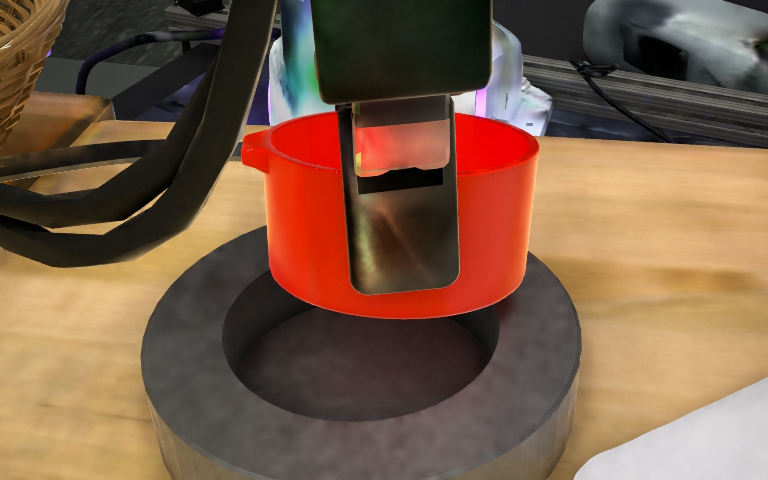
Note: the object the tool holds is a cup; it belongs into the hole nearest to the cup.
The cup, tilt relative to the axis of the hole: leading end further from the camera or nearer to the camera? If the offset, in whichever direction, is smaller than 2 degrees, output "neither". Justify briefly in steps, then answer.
If it were straight, the cup would be seen about 54° from end-on
It's seen about 68° from end-on
Its upper end leans 68 - 54 = 14° further from the camera, so its leading end points nearer to the camera
=> Nearer
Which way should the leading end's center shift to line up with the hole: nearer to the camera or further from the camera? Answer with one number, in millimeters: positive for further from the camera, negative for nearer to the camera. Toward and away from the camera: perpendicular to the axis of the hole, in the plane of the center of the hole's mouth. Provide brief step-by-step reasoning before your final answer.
Leading end at [397, 268], hole at [360, 322]
Gap along the axis ≈ 8.6 mm
Pushed straight in, it lands at [397, 297]
Its miss has a component of 22.7 px further from the camera
Scale that way ≈ 2.64 px/mm
Offset = 22.7 / 2.64 = 8.6 mm
=> -8.6
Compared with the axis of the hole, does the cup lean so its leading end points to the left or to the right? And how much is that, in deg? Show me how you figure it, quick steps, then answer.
Leading end at [397, 268]
10 mm back along its center line: [398, 228]
If it were straight, that would be at [395, 233]
The difference has a component of 2.6 px to the right
At about 4.33 px/mm, that's 2.6 / 4.33 = 0.6 mm
Its upper end leans asin(0.6 / 10) = 3° that way, so its leading end points to the left
=> Left, 3 degrees
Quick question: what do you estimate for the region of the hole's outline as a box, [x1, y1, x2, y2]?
[222, 244, 499, 420]
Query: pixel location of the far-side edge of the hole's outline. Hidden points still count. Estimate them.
[359, 243]
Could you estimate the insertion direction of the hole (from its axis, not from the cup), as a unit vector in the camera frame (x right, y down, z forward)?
[0.03, 0.82, 0.57]
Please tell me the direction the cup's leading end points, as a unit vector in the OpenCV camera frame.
[-0.02, 0.94, 0.34]
